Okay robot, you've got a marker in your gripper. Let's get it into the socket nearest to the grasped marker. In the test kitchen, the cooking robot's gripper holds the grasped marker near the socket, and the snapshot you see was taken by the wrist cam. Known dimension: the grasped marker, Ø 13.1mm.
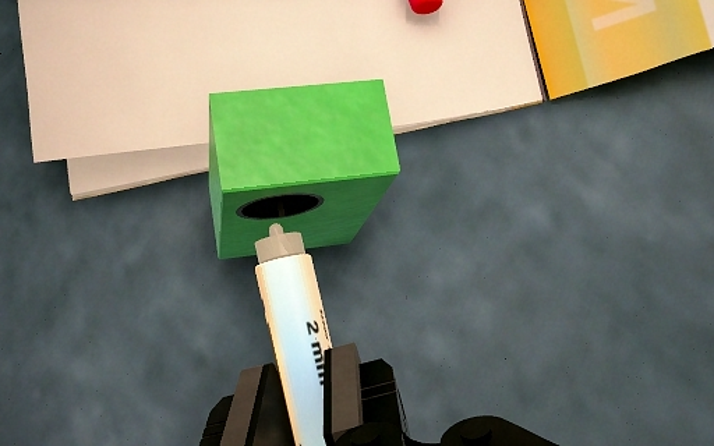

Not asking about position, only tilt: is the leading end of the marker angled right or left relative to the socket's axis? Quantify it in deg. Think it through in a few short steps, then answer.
Leading end at [274, 223]
30 mm back along its center line: [303, 350]
If it were straight, that would be at [293, 352]
The difference has a component of 9.7 px right
At about 4.46 px/mm, that's 9.7 / 4.46 = 2.2 mm
Its rear end leans asin(2.2 / 30) = 4° that way, so its leading end points left
Answer: Left, 4°

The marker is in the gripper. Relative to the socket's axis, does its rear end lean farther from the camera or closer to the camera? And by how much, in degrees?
Farther, 5°

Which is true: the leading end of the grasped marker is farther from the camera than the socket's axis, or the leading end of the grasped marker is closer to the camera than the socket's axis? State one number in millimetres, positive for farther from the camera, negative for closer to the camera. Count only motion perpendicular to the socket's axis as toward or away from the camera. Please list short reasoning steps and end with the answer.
Leading end at [274, 223], socket at [280, 206]
Gap along the axis ≈ 3.7 mm
Pushed straight in, it lands at [272, 208]
Its miss has a component of 0.3 px farther from the camera
Scale that way ≈ 1.14 px/mm
Offset = 0.3 / 1.14 = 0.3 mm
Answer: 0.3
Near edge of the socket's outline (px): [278, 196]
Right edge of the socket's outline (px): [318, 201]
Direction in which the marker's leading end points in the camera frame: [-0.23, -0.96, 0.14]
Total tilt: 6°
